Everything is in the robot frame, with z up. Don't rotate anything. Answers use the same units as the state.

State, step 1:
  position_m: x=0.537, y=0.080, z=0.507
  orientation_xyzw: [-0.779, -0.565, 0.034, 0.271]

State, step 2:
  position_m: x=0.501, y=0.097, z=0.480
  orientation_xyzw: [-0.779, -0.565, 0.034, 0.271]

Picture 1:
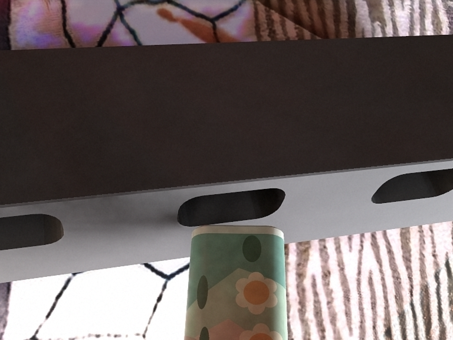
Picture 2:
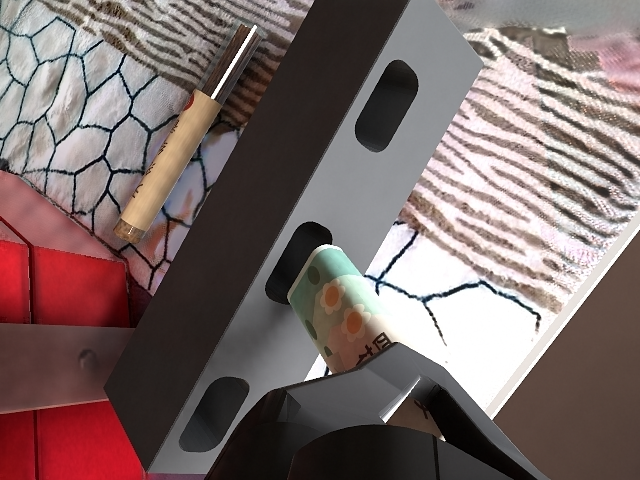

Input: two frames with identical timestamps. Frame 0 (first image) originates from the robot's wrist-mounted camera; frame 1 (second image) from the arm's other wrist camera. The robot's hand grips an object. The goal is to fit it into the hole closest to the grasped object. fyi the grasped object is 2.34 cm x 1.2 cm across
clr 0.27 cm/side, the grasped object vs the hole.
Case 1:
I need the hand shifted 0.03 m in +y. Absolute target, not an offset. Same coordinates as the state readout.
x=0.501, y=0.127, z=0.480
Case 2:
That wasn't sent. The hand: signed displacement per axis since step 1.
x=-0.036, y=0.017, z=-0.027
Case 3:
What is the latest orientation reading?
[-0.779, -0.565, 0.034, 0.271]
